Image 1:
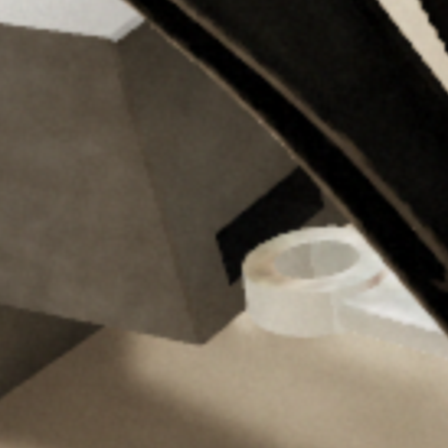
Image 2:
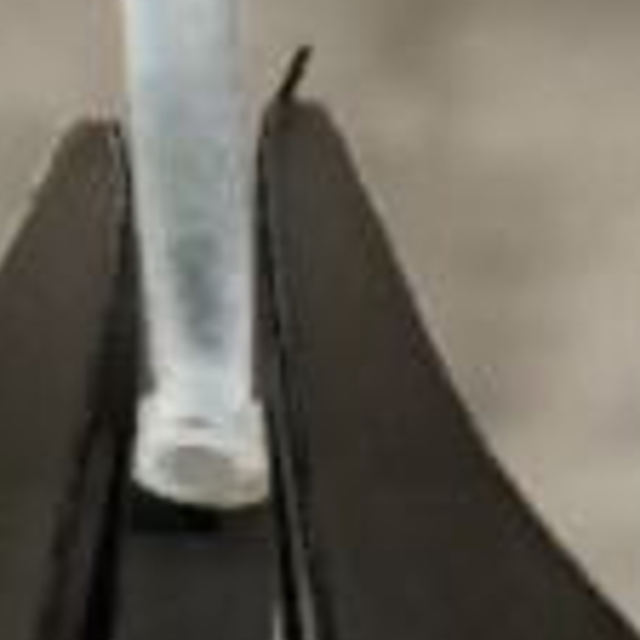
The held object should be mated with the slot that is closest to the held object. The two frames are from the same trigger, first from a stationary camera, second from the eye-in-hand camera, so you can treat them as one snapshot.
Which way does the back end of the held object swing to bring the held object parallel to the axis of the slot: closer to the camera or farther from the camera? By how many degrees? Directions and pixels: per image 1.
closer, 1 deg
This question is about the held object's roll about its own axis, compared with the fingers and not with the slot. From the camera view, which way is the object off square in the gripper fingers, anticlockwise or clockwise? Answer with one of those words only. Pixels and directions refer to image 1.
clockwise
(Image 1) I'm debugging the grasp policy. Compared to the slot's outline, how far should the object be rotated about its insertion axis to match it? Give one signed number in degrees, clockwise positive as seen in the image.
-7°
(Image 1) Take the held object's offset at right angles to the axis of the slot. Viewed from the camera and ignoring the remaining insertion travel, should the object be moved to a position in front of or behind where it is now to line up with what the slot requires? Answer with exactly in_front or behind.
behind
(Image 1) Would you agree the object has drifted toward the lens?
Yes
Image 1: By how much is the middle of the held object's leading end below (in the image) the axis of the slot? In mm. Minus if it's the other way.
3.9
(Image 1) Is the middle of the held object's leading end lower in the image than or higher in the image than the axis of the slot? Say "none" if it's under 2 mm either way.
lower
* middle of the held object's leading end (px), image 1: [262, 265]
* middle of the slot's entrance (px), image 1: [270, 220]
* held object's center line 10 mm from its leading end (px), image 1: [355, 290]
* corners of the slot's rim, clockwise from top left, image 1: [215, 234], [310, 156], [324, 207], [229, 285]
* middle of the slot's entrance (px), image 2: [137, 507]
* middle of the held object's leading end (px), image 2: [206, 485]
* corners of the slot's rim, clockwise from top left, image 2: [60, 479], [220, 483], [218, 534], [53, 529]
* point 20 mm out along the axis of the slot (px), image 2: [114, 393]
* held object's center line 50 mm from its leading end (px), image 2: [184, 77]
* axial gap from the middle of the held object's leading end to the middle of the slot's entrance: 3.7 mm
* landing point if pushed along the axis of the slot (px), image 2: [209, 504]
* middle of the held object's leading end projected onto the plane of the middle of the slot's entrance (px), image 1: [230, 259]
